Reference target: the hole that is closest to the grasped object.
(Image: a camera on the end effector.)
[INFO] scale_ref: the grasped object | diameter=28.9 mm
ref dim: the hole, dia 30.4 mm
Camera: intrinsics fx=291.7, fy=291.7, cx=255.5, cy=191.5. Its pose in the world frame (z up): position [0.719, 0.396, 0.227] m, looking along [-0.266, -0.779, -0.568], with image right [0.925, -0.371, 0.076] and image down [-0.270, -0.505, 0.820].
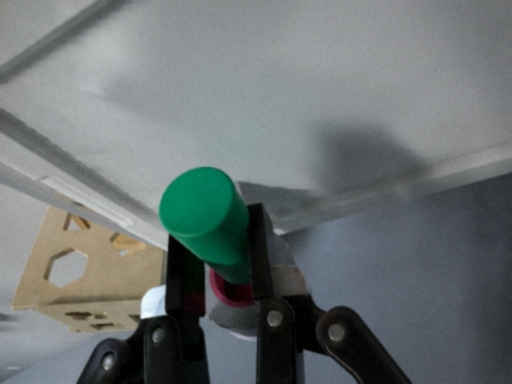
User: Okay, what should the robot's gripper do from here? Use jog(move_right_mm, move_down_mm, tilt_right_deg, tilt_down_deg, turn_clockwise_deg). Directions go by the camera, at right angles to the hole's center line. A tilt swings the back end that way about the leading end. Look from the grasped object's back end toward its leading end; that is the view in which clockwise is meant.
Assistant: jog(-1.3, 6.2, 3, -2, 0)
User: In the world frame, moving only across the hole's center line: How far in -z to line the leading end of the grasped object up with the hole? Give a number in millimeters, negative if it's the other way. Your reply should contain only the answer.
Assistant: -6.0
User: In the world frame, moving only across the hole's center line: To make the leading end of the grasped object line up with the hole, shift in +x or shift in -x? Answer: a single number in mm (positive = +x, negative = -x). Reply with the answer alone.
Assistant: -1.8
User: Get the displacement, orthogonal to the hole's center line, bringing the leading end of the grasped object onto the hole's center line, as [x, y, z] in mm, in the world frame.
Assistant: [-1.8, 0.4, 6.0]
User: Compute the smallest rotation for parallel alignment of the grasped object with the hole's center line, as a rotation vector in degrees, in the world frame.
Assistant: [-2, 0, -4]
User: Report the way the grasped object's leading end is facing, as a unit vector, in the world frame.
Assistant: [-0.14, -0.99, -0.03]
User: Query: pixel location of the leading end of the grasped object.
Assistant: (243, 257)
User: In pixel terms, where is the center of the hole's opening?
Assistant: (242, 271)
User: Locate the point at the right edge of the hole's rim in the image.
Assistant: (271, 269)
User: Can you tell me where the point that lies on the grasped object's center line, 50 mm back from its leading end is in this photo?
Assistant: (207, 213)
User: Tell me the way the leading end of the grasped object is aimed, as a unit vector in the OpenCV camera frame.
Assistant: [0.24, 0.51, 0.82]
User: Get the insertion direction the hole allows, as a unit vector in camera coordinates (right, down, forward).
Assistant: [0.18, 0.55, 0.82]
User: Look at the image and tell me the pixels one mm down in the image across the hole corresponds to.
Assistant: 1.9
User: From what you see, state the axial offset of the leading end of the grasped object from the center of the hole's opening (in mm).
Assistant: 4.3 mm
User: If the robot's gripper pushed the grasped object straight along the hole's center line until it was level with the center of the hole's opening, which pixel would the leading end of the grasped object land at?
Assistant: (245, 260)
